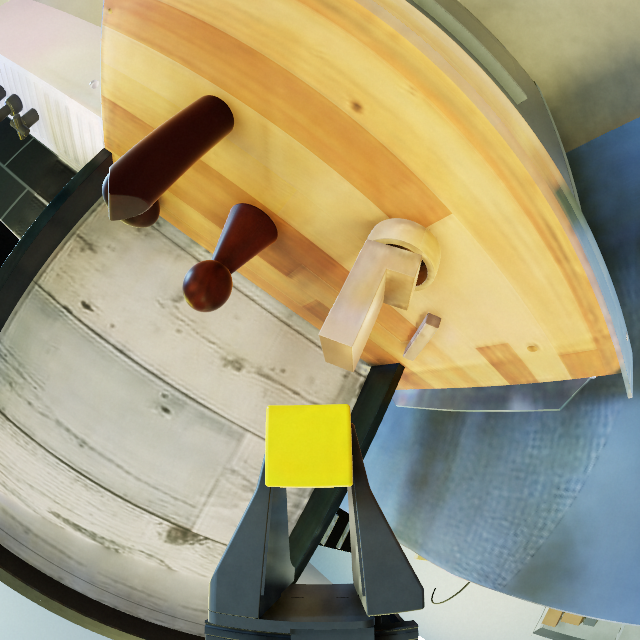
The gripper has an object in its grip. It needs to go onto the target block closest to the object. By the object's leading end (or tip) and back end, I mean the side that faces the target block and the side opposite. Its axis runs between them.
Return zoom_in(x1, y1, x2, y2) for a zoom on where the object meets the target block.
zoom_in(140, 310, 400, 570)
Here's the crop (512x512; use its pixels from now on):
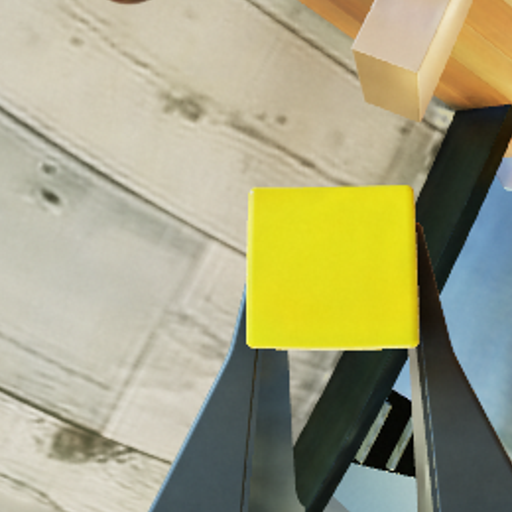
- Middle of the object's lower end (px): (340, 209)
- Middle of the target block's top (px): (389, 90)
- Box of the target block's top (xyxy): [349, 49, 422, 125]
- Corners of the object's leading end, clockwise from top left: (246, 186), (414, 183), (403, 223), (293, 226)
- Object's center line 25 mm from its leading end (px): (342, 323)
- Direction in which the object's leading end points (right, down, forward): [-0.02, -0.90, 0.43]
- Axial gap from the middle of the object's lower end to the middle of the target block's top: 28.4 mm
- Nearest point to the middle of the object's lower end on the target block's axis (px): (334, 203)
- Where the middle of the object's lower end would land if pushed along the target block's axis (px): (393, 99)

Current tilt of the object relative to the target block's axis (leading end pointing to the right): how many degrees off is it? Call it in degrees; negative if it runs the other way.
-26

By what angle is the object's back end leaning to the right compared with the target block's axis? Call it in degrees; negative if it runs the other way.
26

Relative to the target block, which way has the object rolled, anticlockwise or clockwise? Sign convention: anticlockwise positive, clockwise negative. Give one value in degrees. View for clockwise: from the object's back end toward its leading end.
-5

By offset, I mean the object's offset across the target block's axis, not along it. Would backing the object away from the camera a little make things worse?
Yes
